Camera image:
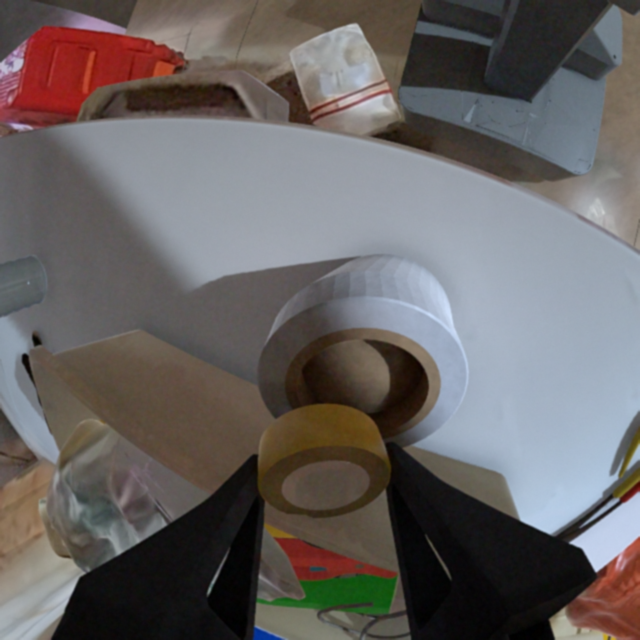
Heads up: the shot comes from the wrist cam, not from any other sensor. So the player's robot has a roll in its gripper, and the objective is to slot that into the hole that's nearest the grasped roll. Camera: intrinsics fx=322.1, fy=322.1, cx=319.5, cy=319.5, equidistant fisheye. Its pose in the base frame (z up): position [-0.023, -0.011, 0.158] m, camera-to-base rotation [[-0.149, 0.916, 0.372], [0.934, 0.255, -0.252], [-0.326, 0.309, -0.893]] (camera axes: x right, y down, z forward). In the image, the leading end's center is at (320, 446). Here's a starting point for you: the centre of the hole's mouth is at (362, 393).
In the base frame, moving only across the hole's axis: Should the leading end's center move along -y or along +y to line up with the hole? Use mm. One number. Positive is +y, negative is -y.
11
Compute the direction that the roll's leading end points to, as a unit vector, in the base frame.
[-0.04, -0.43, -0.90]
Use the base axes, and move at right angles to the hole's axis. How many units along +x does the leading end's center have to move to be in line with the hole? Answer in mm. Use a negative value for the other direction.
-21
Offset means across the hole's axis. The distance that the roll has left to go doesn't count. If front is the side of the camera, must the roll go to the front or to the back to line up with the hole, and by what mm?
To the front, 20 mm.
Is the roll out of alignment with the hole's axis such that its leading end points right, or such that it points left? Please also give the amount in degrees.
left, 12 deg
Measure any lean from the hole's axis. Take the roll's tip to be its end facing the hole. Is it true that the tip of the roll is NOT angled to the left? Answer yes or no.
no
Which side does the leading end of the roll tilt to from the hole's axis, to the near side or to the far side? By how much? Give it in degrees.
far side, 6 deg
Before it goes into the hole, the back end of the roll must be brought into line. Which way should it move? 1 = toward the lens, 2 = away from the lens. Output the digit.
2
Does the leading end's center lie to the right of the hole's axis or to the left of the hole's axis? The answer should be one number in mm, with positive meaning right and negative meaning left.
-13
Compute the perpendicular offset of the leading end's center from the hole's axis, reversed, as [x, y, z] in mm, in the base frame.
[-21.4, 11.1, 1.0]
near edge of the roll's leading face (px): (319, 401)
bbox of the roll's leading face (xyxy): [259, 401, 379, 481]
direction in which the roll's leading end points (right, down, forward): [-0.10, -0.43, 0.90]
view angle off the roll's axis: 48 deg
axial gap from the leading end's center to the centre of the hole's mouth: 8 mm
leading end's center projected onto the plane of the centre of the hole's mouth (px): (322, 429)
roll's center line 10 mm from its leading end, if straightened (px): (317, 469)
